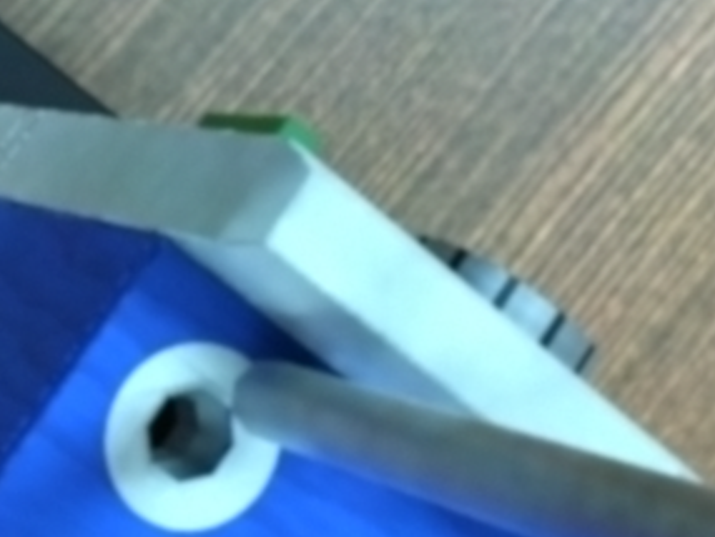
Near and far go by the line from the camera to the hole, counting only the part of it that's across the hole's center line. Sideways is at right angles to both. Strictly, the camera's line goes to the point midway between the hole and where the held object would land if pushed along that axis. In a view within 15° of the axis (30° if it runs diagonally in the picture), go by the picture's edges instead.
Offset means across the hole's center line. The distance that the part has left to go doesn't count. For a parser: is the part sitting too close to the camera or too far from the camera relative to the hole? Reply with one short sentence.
It is too far from the camera.

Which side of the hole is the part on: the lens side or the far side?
the far side

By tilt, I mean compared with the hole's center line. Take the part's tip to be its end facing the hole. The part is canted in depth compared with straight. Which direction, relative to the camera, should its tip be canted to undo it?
Toward the camera

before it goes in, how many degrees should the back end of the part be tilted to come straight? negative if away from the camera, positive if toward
-2°

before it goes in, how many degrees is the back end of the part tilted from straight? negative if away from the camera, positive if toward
+2°

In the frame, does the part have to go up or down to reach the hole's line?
It has to go down in the frame.
